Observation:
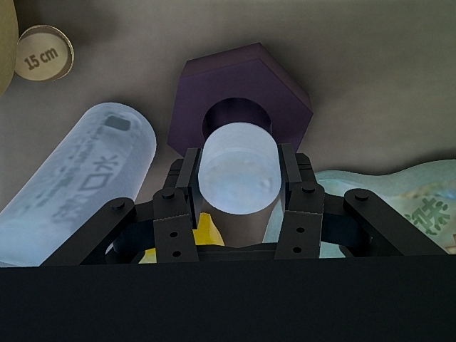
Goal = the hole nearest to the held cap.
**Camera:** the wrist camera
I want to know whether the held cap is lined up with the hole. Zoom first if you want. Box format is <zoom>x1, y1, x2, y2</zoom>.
<zoom>160, 40, 330, 210</zoom>
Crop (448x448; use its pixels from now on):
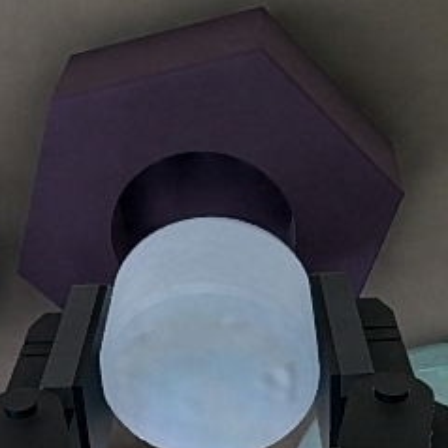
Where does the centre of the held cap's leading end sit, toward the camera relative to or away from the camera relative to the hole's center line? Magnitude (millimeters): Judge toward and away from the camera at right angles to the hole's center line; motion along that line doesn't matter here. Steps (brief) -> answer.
Leading end at (212, 301), hole at (202, 236)
Gap along the axis ≈ 24.3 mm
Pushed straight in, it lands at (217, 238)
Its miss has a component of 0.0 px away from the camera
Scale that way ≈ 4.18 px/mm
Offset = 0.0 / 4.18 = 0.0 mm
=> 0.0 mm
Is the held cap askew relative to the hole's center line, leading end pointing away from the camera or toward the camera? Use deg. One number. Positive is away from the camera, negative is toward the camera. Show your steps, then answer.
Leading end at (212, 301)
20 mm back along its center line: (209, 364)
If it were straight, that would be at (206, 364)
The difference has a component of 0.6 px toward the camera
At about 4.62 px/mm, that's 0.6 / 4.62 = 0.1 mm
Its back end leans asin(0.1 / 20) = 0° that way
=> 0
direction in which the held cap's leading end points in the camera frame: [0.06, -0.58, 0.81]
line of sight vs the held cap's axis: 33°
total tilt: 1°
